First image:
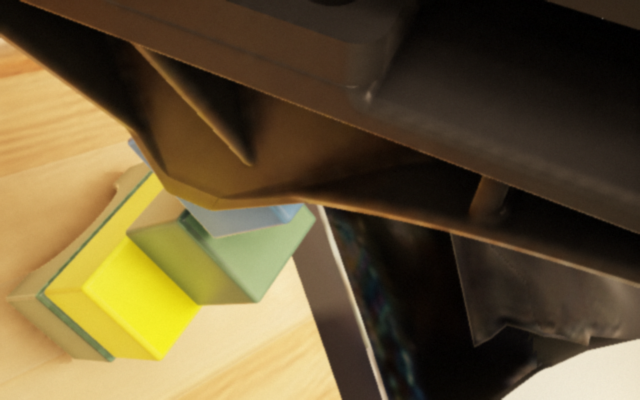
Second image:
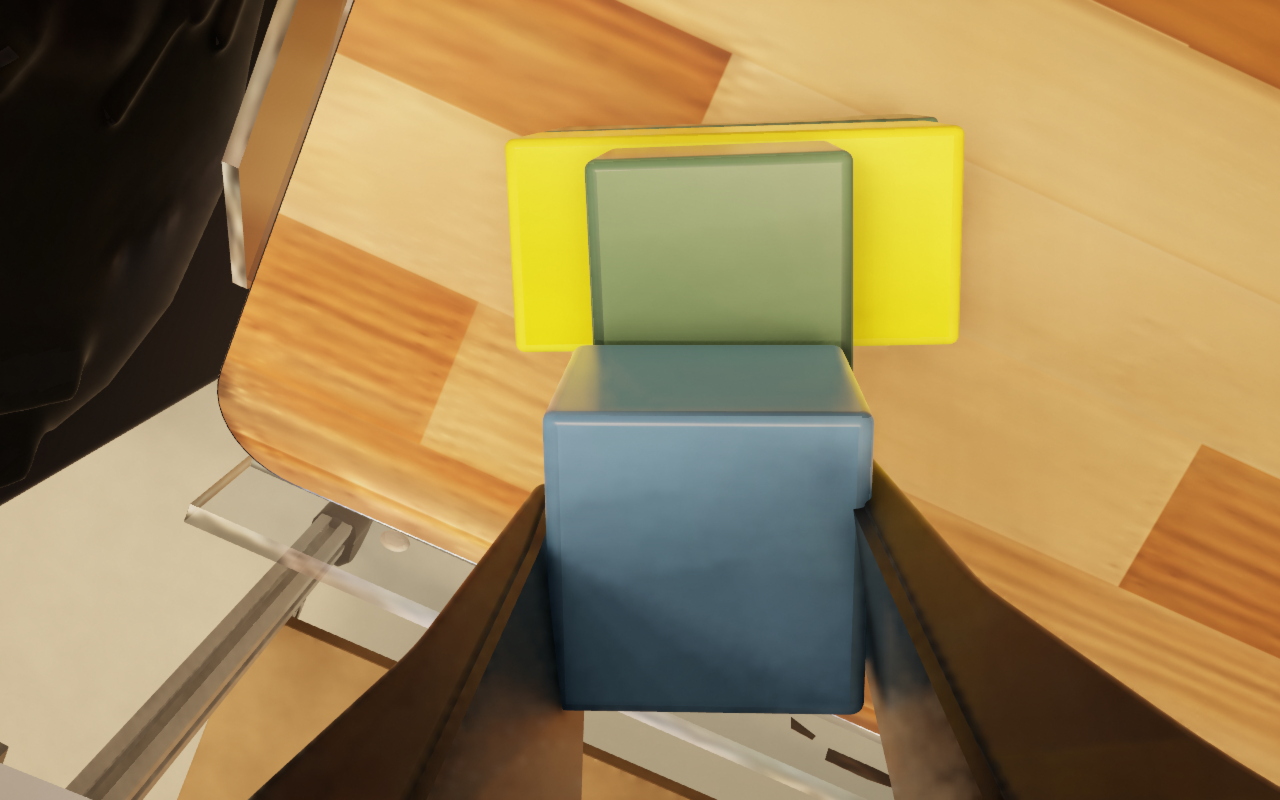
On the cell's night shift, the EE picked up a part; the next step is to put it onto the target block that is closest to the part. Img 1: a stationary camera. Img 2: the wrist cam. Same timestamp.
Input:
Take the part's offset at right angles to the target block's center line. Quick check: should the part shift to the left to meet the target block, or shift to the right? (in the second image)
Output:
It should shift to the right.
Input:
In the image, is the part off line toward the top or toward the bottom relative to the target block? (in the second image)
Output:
Toward the bottom
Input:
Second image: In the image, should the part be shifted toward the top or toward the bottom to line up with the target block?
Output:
Toward the top
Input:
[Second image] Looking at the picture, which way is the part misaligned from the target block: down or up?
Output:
Down
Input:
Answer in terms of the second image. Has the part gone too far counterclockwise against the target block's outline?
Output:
No
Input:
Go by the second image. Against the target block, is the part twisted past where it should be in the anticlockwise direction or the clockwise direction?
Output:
clockwise
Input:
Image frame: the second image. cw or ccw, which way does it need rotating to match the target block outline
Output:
ccw
